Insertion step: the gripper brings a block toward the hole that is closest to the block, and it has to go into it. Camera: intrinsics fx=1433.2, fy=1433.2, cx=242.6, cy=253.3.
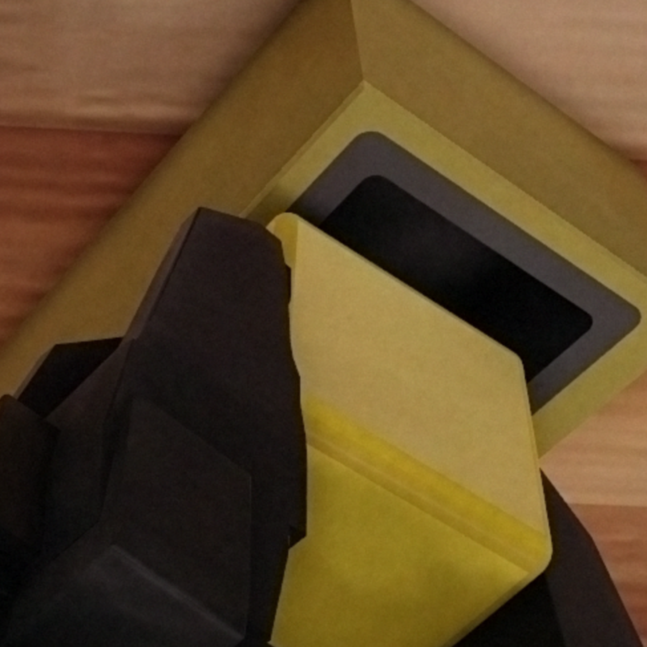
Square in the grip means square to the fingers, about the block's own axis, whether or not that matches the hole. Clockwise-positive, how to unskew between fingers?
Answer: +8°
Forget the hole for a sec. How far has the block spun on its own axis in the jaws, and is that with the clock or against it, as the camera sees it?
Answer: 8 degrees against the clock
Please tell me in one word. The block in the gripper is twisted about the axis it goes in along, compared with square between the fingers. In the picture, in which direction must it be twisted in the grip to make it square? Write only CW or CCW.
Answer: CW
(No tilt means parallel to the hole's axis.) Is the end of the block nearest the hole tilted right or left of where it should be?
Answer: right
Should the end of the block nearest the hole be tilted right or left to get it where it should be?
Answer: left
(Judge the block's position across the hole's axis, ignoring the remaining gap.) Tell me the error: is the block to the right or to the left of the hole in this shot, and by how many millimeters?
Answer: To the left, 7.5 millimeters
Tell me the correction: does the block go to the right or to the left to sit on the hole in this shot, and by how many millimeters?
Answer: To the right, 7.5 millimeters
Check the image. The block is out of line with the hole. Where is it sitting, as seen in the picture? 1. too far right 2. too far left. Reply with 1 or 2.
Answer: 2
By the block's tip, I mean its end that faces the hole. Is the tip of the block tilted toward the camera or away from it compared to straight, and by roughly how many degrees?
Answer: Away from the camera, 3°
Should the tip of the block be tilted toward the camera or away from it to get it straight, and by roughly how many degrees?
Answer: Toward the camera, 3°
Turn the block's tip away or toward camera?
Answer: toward
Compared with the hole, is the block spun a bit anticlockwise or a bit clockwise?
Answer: anticlockwise
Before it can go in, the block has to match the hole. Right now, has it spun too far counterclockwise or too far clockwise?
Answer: counterclockwise
